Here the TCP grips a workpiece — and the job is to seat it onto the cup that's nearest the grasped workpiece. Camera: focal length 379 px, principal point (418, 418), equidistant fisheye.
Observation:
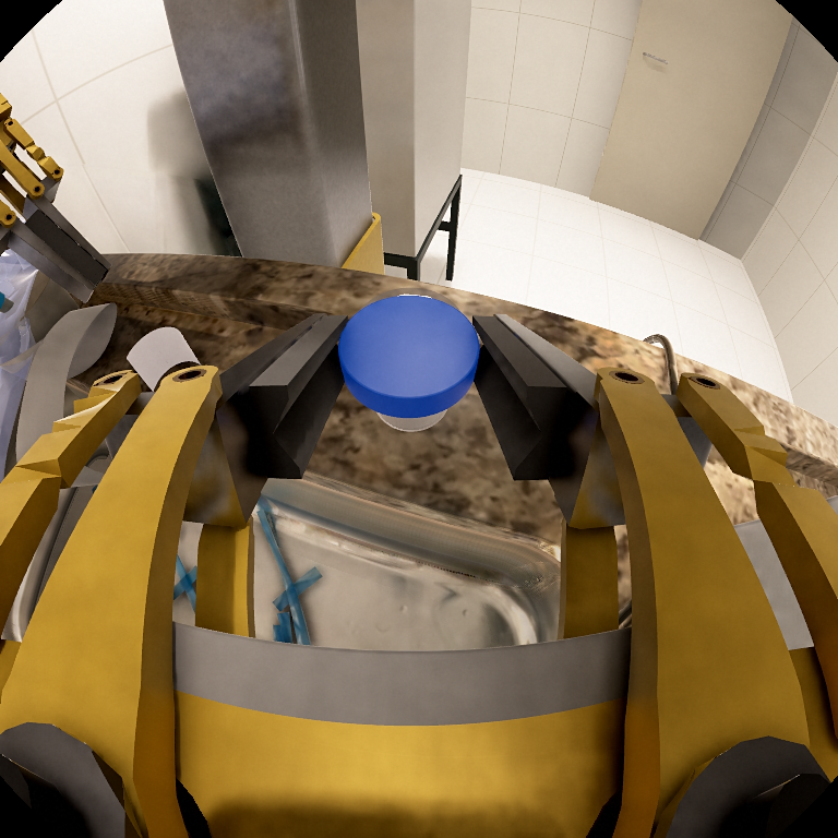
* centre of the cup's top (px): (409, 327)
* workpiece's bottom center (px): (409, 360)
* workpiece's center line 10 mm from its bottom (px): (408, 340)
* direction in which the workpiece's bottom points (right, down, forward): [-0.02, 0.52, 0.85]
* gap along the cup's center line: 9.1 mm
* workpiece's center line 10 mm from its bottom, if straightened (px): (408, 341)
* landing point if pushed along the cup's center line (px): (409, 376)
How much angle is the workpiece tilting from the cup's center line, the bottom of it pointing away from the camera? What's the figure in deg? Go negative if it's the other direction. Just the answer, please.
-3
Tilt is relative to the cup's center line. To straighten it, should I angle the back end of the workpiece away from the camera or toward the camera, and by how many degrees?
Toward the camera, 3 degrees
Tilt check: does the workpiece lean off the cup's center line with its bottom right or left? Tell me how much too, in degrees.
left, 1°
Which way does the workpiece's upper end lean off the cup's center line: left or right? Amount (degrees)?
right, 1°
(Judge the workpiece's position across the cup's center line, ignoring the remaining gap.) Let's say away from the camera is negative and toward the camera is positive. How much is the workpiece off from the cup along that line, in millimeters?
+23.6 mm
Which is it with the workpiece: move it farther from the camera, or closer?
Move it farther from the camera, 23.6 mm.
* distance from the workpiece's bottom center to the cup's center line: 23.7 mm
